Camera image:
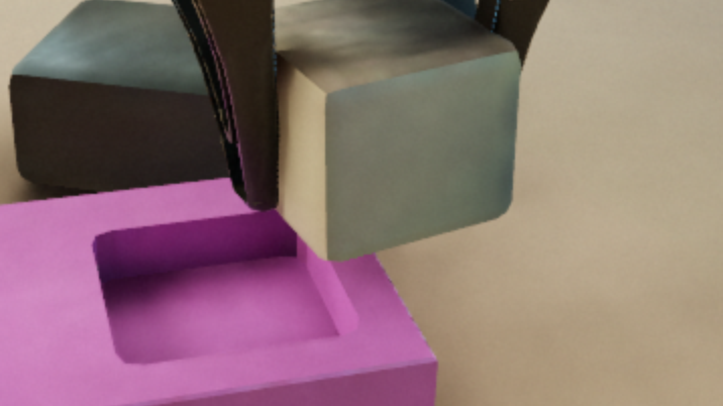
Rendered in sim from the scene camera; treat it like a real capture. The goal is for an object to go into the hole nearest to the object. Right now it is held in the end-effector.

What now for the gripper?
Twist the object 10.4° clockwise, as seen from its back end. Shift the object 29 mm to the left and 8 mm nearer to the camera. Then guide it straight in.

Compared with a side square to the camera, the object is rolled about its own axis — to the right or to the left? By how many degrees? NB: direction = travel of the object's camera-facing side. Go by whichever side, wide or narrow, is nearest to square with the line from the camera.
28.6° right

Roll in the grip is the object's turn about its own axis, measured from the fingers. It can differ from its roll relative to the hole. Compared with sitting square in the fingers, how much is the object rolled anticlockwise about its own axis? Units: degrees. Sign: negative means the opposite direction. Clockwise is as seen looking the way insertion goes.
8.4
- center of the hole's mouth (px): [219, 279]
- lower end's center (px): [370, 197]
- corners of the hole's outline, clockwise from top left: [89, 233], [301, 206], [366, 331], [118, 368]
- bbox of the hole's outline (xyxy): [89, 206, 366, 368]
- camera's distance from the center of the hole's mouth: 24.2 cm
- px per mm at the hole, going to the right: 5.2
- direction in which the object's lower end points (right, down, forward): [0.03, 0.90, 0.44]
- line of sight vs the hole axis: 55.6°
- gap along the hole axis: 14 mm
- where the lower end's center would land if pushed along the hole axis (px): [368, 258]
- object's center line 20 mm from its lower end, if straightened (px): [374, 103]
